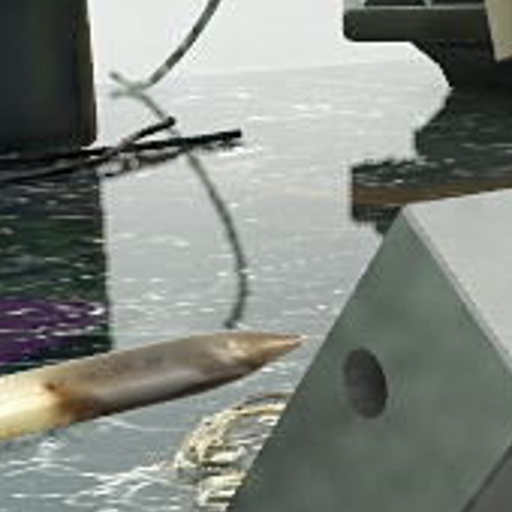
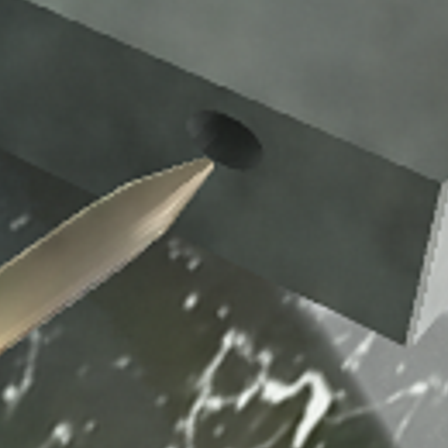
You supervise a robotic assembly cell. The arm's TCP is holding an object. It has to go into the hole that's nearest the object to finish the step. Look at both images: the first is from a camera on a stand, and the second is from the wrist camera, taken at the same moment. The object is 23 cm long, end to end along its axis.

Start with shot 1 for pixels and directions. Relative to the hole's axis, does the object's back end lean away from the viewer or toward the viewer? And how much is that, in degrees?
away, 12 degrees
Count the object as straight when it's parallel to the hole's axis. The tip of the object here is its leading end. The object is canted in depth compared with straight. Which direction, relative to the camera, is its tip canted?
Toward the camera
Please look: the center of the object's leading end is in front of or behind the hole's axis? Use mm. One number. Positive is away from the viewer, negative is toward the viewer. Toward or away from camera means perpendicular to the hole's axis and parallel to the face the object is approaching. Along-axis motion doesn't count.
1
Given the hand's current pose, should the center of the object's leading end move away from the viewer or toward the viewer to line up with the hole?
toward
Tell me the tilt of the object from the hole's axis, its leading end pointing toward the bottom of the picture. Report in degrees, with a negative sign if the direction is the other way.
0
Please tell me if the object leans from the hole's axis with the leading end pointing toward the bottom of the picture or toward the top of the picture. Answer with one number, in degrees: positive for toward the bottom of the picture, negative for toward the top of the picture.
0
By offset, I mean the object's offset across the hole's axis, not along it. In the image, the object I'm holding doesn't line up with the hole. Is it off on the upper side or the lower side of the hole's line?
upper
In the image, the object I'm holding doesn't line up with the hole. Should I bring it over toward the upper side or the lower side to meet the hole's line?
lower
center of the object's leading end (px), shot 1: [299, 340]
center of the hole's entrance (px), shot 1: [365, 383]
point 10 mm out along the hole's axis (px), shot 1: [272, 405]
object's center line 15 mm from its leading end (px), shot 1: [135, 376]
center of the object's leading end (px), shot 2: [208, 163]
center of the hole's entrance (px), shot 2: [225, 140]
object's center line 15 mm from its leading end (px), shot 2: [52, 274]
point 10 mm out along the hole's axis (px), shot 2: [144, 231]
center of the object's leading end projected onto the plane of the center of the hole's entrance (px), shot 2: [252, 113]
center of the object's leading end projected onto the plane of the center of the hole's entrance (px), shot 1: [347, 330]
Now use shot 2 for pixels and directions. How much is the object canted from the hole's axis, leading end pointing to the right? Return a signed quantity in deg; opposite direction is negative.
12
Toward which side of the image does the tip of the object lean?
Right
